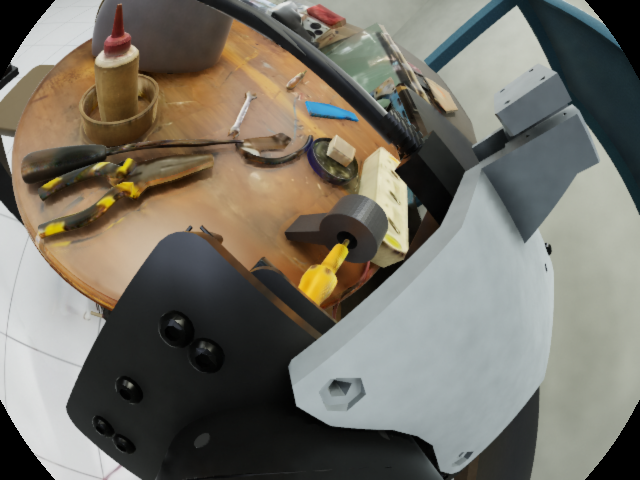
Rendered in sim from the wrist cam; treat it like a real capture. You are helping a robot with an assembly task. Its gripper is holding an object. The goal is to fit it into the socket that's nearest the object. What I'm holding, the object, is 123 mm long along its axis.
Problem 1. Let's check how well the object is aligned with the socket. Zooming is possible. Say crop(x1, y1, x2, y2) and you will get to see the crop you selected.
crop(290, 210, 390, 310)
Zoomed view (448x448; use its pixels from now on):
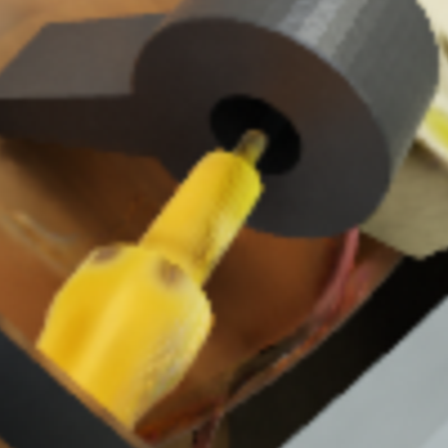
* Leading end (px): (256, 139)
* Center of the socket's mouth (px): (254, 136)
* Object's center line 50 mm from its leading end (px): (118, 345)
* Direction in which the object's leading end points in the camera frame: [0.46, -0.58, 0.67]
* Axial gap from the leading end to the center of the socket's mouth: 0.3 mm
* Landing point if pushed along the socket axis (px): (257, 138)
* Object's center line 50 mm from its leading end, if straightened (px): (111, 355)
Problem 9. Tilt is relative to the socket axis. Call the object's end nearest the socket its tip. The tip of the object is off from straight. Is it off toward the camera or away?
away
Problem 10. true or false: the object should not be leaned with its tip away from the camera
true
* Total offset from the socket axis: 0.5 mm
